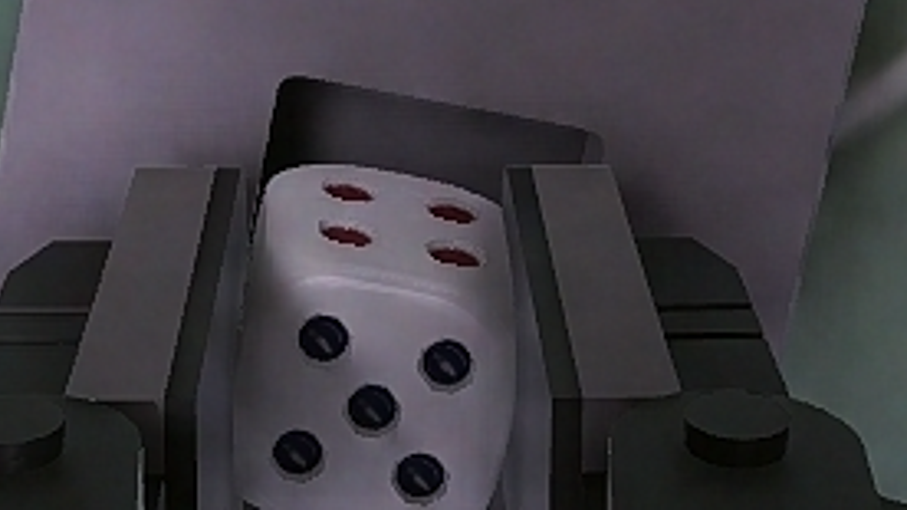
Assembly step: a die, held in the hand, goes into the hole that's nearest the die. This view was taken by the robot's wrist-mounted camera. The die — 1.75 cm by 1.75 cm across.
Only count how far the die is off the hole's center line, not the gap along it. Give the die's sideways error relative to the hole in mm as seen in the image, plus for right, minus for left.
-2.6 mm

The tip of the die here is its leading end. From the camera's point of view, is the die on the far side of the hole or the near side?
The far side

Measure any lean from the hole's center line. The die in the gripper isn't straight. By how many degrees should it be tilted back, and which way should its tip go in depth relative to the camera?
3°, tip away from the camera
